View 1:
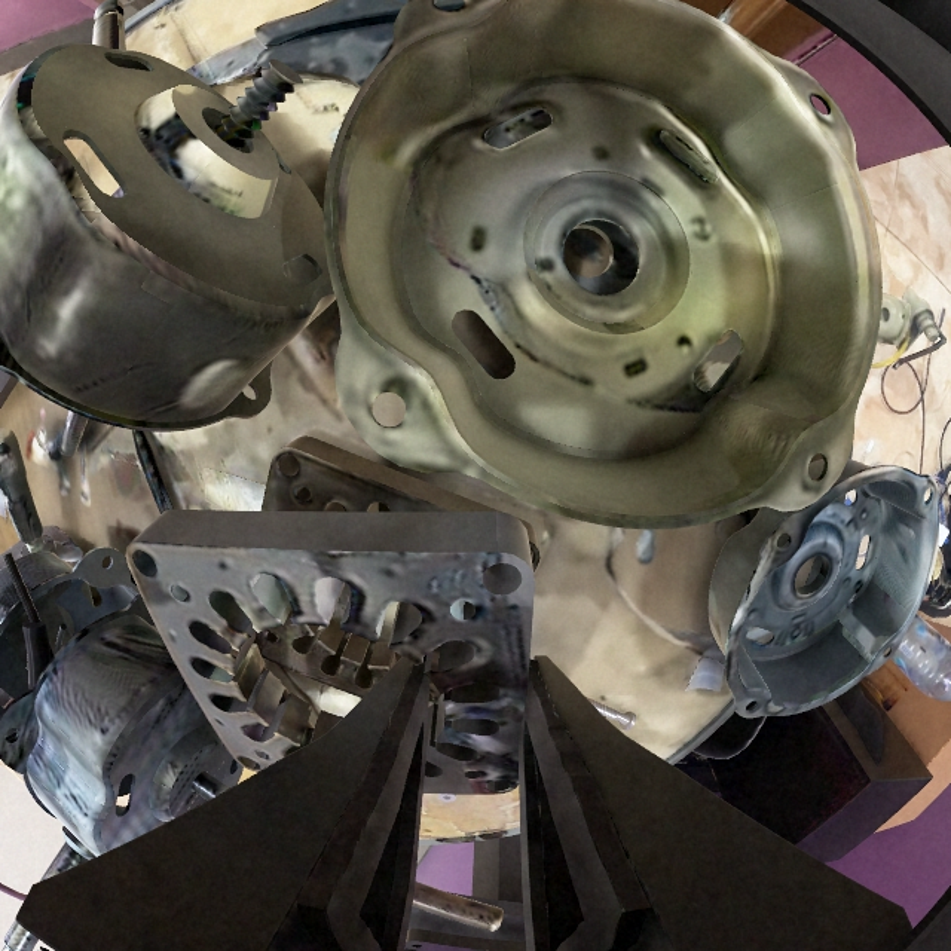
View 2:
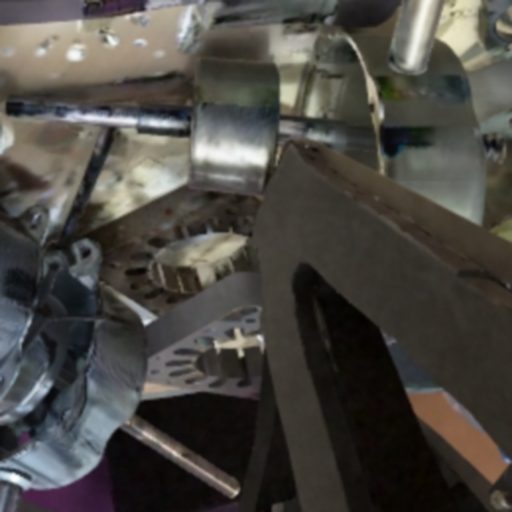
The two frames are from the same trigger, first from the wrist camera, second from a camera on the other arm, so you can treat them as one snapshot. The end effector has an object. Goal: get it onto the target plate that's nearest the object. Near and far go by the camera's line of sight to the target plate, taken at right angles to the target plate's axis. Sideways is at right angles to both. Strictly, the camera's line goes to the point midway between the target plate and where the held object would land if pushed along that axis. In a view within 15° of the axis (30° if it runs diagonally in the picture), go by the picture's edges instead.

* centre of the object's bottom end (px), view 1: (349, 662)
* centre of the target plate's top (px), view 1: (369, 608)
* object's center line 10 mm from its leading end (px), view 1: (339, 697)
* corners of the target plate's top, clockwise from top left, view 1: (275, 439), (549, 546), (447, 727), (237, 646)
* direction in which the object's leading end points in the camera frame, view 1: [0.01, -0.41, 0.91]
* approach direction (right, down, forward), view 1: [0.04, -0.32, 0.95]
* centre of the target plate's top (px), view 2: (205, 263)
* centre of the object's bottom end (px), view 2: (247, 326)
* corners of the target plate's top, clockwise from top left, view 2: (76, 265), (245, 184), (331, 261), (172, 327)
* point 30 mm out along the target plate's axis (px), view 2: (226, 330)
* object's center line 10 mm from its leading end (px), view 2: (254, 352)
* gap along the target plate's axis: 31.2 mm
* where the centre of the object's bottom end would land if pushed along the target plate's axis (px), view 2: (223, 256)
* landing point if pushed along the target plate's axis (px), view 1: (379, 587)
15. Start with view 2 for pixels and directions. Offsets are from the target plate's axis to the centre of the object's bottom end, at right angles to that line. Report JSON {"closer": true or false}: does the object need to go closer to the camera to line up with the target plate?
{"closer": false}
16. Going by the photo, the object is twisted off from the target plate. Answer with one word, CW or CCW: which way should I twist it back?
CW
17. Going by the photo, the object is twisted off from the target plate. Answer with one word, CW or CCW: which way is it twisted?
CCW
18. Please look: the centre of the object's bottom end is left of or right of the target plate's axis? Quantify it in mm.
right, 7.9 mm
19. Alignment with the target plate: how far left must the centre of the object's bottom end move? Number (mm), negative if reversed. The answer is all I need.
+7.9
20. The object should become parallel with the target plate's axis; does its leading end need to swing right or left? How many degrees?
left, 4 degrees
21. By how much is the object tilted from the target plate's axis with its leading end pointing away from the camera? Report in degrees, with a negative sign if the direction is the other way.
-5
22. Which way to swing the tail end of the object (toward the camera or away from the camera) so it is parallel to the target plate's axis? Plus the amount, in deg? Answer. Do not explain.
toward, 5 degrees
